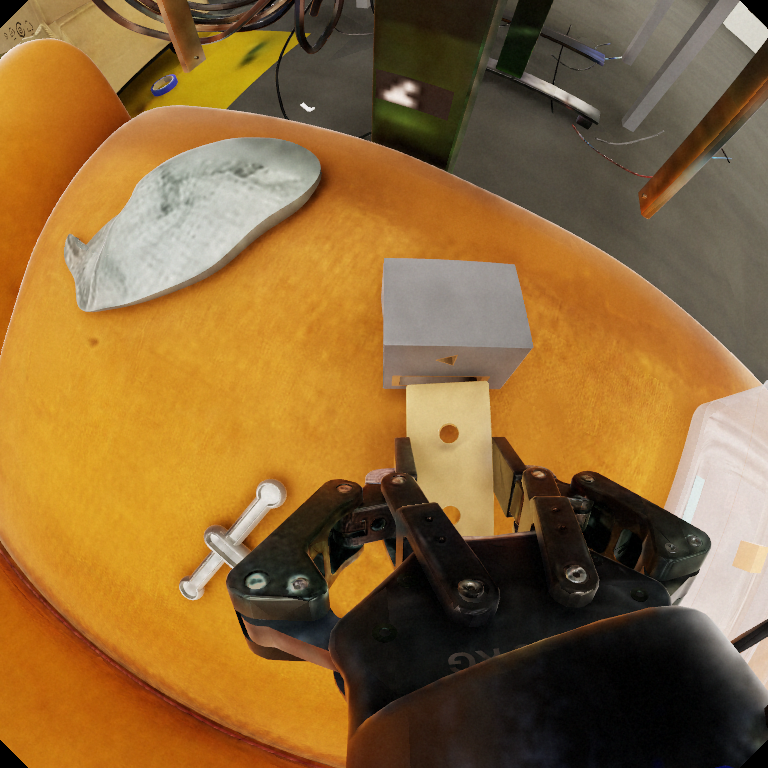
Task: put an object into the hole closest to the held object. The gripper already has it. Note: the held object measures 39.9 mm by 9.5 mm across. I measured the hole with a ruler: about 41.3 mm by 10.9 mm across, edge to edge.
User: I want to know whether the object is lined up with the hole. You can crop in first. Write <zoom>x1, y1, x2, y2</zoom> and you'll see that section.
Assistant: <zoom>330, 320, 560, 550</zoom>
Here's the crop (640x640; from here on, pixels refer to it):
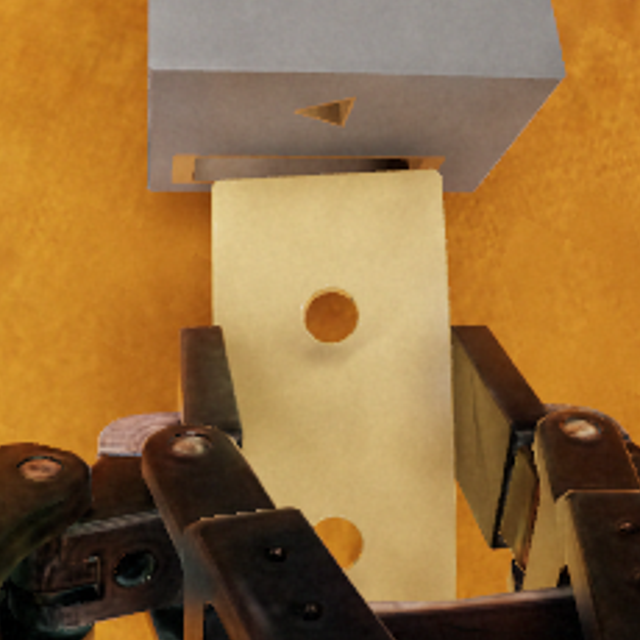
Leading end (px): (326, 181)
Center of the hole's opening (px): (307, 170)
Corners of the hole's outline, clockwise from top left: (195, 157), (424, 159), (409, 182), (192, 180)
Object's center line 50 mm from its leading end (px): (334, 468)
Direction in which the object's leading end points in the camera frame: [0.01, -0.96, 0.27]
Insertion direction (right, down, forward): [0.00, -0.93, 0.38]
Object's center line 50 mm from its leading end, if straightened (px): (341, 466)
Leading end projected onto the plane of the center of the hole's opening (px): (325, 162)
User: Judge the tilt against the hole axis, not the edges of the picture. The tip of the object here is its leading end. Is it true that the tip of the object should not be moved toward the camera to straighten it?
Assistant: Yes
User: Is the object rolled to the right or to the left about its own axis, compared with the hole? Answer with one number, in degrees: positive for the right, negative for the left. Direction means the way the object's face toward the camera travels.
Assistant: -12
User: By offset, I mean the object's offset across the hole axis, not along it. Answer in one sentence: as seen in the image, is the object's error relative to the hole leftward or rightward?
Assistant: Its error is rightward.
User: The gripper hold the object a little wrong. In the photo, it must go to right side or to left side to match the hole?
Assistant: Left side
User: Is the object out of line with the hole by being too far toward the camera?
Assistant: Yes
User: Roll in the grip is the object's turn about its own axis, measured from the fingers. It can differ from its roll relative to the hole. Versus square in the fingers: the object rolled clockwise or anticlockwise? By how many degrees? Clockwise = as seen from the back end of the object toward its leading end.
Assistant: Anticlockwise, 12 degrees
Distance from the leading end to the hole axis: 4.5 mm
